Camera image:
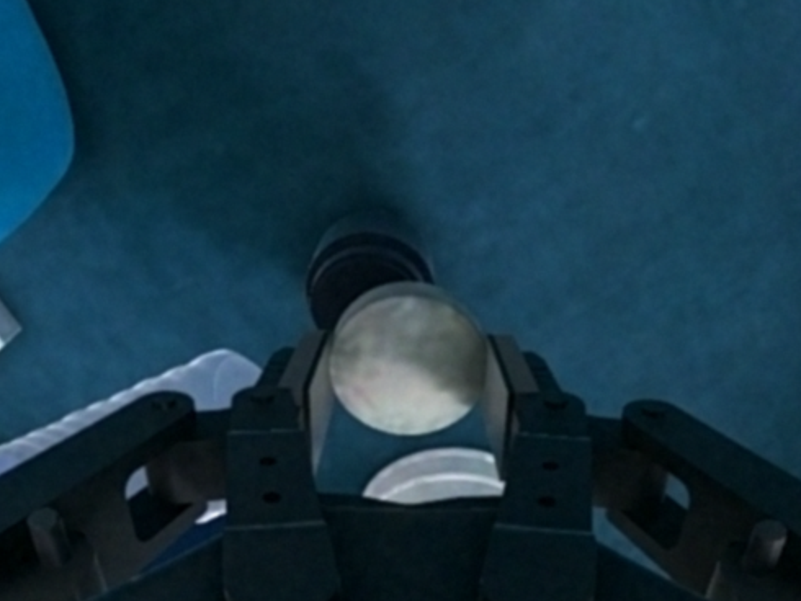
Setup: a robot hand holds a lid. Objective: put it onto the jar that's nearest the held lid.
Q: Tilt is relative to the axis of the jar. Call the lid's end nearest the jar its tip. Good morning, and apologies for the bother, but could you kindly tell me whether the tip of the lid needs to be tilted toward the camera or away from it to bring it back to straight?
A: Toward
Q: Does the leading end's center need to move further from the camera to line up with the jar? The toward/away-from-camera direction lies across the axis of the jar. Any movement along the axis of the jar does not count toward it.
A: no
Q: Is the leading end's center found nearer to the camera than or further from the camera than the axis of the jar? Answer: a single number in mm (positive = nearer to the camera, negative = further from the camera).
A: -1.1
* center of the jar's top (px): (367, 310)
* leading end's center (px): (408, 351)
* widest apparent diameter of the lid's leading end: 152 px
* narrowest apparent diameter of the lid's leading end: 134 px
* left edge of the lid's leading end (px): (332, 345)
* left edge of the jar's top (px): (308, 305)
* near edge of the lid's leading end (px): (414, 280)
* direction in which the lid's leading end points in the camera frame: [-0.01, -0.18, 0.98]
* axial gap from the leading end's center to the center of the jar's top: 20.1 mm
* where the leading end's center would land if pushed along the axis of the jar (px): (408, 316)
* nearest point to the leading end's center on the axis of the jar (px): (362, 344)
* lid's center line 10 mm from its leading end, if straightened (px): (408, 372)
